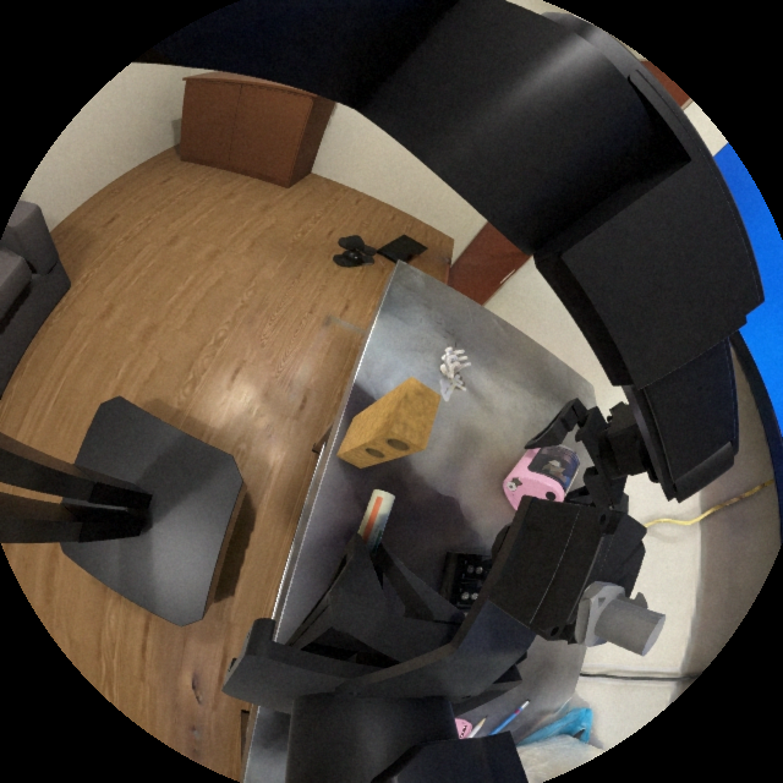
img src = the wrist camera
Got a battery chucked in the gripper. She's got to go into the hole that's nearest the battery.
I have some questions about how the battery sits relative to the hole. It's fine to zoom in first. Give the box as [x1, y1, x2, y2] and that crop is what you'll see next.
[310, 400, 480, 570]
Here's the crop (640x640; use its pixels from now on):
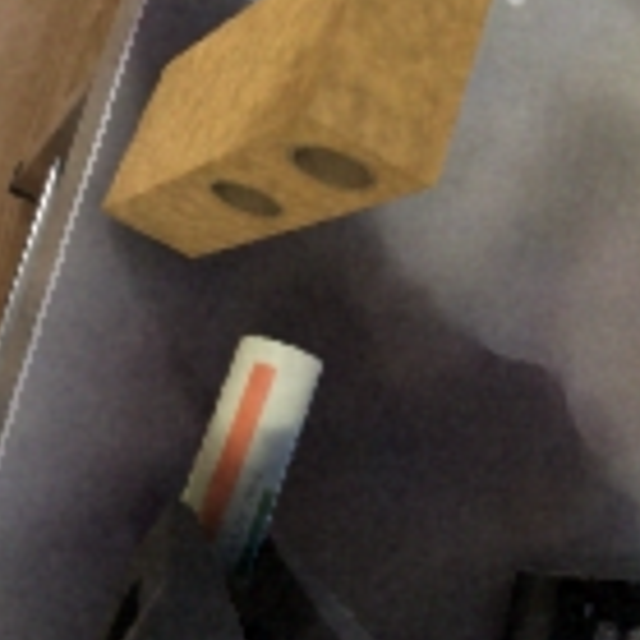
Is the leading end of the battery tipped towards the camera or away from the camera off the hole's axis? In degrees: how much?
1° away
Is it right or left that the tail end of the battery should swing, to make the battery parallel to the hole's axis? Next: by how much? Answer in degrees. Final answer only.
1° left
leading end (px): (282, 349)
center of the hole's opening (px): (331, 168)
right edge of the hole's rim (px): (371, 182)
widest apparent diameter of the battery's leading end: 84 px
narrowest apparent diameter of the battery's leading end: 19 px
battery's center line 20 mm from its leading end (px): (243, 458)
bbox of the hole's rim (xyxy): [292, 147, 371, 188]
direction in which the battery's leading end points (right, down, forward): [0.31, -0.78, 0.54]
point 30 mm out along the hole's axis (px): (275, 321)
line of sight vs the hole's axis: 68°
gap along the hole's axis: 34.2 mm
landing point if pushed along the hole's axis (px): (345, 173)
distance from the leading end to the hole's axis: 2.7 mm
